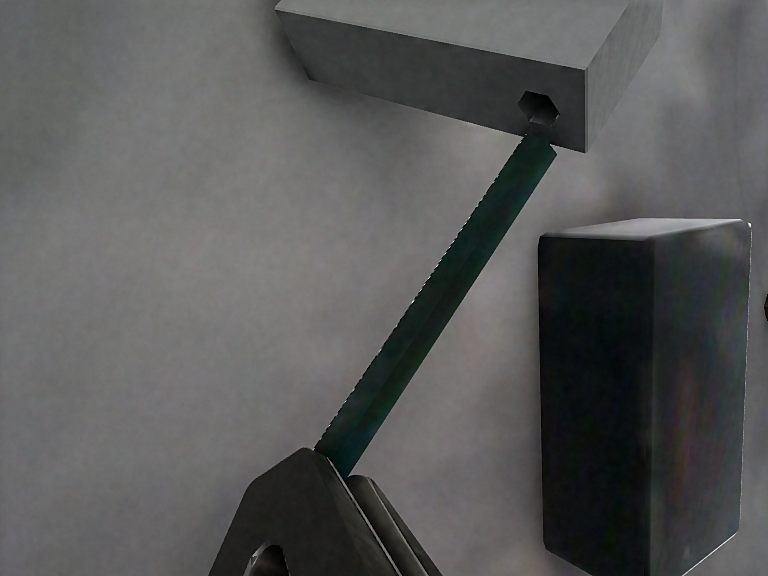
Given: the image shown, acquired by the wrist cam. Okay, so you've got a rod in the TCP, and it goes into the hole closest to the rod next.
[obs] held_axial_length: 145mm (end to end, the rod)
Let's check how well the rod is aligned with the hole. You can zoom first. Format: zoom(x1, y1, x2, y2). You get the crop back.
zoom(420, 50, 650, 280)
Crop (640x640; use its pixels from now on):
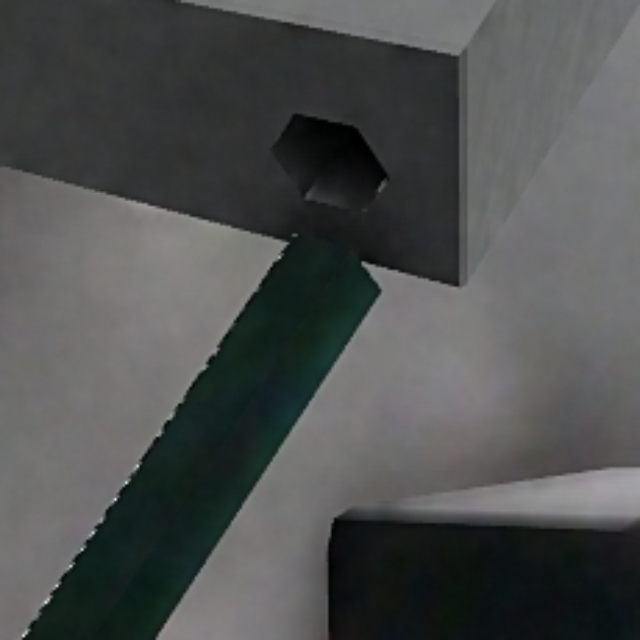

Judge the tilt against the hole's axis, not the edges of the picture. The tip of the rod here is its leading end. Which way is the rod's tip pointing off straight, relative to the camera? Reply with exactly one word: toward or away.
toward

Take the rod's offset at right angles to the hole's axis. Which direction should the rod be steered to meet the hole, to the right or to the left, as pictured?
It should be steered to the left.

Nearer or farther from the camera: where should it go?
nearer

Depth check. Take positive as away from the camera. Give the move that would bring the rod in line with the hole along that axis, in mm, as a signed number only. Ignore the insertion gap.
-5.9
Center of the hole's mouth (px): (329,163)
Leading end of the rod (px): (328,274)
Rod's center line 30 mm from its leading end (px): (97,623)
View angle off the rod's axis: 58.0°
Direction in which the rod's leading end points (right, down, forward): [0.55, -0.80, 0.23]
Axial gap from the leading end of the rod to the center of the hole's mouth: 2.9 mm
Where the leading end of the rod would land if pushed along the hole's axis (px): (348,243)
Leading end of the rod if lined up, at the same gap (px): (307,195)
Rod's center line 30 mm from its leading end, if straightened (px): (105,616)
